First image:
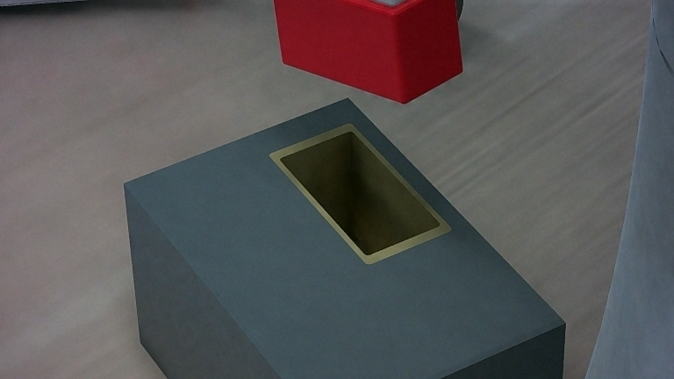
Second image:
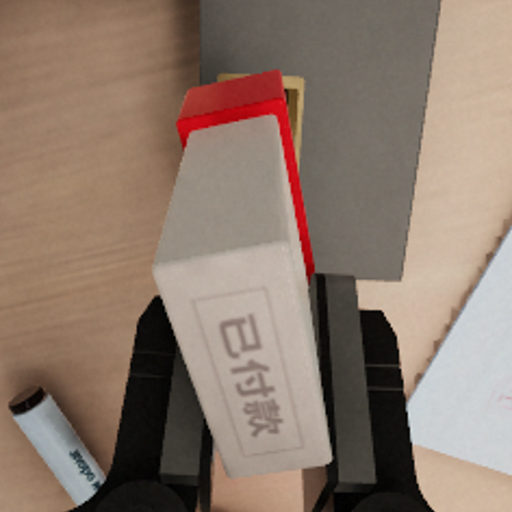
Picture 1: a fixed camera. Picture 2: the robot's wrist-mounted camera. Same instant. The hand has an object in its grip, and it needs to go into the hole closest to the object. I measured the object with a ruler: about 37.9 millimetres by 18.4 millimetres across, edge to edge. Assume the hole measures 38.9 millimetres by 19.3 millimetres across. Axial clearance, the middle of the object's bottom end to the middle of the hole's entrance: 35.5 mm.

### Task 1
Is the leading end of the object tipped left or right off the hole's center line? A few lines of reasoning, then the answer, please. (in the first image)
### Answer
Leading end at [371, 68]
10 mm back along its center line: [366, 26]
If it were straight, that would be at [371, 31]
The difference has a component of 4.9 px left
At about 4.73 px/mm, that's 4.9 / 4.73 = 1.0 mm
Its rear end leans asin(1.0 / 10) = 6° that way, so its leading end points right
Final answer: Right

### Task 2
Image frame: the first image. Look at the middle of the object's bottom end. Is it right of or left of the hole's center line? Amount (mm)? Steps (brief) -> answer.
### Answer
Leading end at [371, 68], hole at [358, 191]
Gap along the axis ≈ 35.5 mm
Pushed straight in, it lands at [373, 194]
Its miss has a component of 14.7 px right
Scale that way ≈ 4.47 px/mm
Offset = 14.7 / 4.47 = 3.3 mm
Final answer: Right, 3.3 mm

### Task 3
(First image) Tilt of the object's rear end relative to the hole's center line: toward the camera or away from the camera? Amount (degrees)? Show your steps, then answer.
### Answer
If it were straight, the object would be seen about 52° from end-on
It's seen about 65° from end-on
Its rear end leans 65 - 52 = 13° away from the camera, so its leading end points toward the camera
Final answer: Away, 13 deg

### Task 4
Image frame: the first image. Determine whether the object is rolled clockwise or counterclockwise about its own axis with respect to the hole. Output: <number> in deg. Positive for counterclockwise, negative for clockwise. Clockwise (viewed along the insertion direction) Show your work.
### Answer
Across its leading end, its midline runs from [341, 85] to [401, 52]
Matched to the hole, that would run from [334, 82] to [408, 55]
So it's rolled about 14° counterclockwise
Final answer: 14
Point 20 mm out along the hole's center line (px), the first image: [357, 122]
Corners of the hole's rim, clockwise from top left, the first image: [278, 158], [351, 130], [441, 225], [366, 256]
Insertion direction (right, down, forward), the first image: [0.02, 0.76, 0.65]
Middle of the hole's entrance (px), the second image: [257, 166]
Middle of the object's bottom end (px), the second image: [253, 173]
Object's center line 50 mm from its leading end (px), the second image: [253, 305]
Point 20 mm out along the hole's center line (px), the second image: [260, 176]
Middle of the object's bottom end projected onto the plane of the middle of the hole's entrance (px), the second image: [249, 155]

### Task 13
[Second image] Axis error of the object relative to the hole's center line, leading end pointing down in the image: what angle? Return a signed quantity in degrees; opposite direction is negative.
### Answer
-14

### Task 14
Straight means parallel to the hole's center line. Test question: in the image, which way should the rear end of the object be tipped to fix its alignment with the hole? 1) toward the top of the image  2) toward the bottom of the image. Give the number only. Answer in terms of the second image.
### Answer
1

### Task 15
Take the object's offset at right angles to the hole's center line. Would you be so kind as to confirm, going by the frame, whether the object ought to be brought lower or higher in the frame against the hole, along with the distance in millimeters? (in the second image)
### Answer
Lower, 2.8 mm

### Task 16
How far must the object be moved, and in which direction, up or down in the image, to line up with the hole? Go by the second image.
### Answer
2.8 mm down
